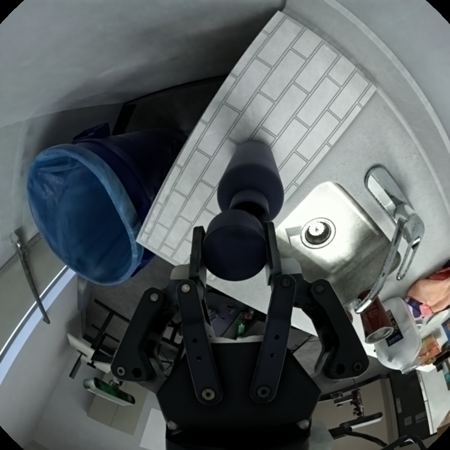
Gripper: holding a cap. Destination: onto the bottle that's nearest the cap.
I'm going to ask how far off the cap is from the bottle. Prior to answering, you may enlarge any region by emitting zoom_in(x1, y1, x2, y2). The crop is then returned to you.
zoom_in(180, 180, 290, 290)
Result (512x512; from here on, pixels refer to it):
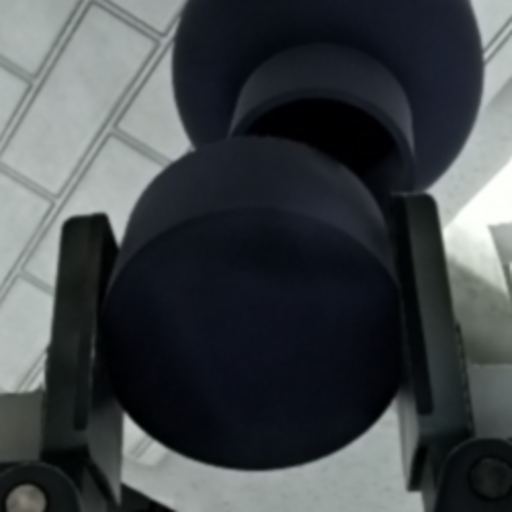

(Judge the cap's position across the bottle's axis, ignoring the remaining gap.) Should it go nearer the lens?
No

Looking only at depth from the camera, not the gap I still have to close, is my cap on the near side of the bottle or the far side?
It's on the near side.

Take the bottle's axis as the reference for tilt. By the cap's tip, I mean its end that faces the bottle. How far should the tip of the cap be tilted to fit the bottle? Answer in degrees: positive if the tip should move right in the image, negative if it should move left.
+5°

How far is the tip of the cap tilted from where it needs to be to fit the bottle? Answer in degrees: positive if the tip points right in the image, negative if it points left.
-5°

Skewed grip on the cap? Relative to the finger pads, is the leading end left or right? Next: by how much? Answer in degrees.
0°

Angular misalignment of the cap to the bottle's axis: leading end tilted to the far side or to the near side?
far side

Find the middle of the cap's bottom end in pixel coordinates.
(256, 259)

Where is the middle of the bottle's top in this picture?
(318, 176)

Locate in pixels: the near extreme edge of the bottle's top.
(331, 87)

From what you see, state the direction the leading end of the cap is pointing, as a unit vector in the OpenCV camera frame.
[0.06, -0.42, 0.91]

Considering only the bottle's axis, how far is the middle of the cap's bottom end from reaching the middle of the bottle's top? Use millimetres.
32.0 mm

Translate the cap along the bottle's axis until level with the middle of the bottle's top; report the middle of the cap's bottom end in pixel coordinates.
(274, 161)

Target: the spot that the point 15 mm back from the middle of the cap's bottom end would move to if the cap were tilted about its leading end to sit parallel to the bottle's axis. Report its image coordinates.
(245, 317)

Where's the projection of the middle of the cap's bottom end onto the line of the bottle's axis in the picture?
(308, 276)
